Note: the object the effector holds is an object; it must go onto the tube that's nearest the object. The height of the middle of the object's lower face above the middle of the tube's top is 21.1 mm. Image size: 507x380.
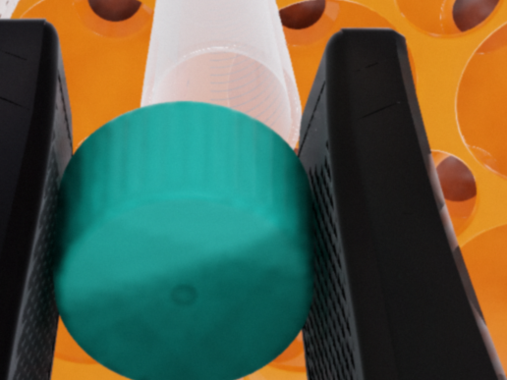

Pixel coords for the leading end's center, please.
(185, 207)
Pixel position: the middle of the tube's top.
(220, 118)
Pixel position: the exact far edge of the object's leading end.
(186, 304)
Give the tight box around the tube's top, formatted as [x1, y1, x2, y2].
[139, 42, 300, 192]
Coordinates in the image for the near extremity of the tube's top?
(220, 40)
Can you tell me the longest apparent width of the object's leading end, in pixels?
253
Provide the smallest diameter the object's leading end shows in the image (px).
204
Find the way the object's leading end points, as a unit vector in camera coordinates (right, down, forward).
[0.00, -0.48, 0.88]
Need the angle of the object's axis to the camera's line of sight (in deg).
37
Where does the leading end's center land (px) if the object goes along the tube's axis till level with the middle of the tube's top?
(187, 114)
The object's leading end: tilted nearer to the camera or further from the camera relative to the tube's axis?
nearer
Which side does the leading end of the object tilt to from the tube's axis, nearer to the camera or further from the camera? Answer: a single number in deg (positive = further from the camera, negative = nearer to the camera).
-11
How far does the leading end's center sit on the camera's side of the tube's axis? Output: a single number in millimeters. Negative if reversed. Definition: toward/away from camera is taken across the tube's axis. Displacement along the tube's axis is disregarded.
0.4
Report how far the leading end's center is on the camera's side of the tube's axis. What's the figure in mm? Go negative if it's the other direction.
0.4
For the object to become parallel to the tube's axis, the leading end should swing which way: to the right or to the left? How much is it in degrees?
0°
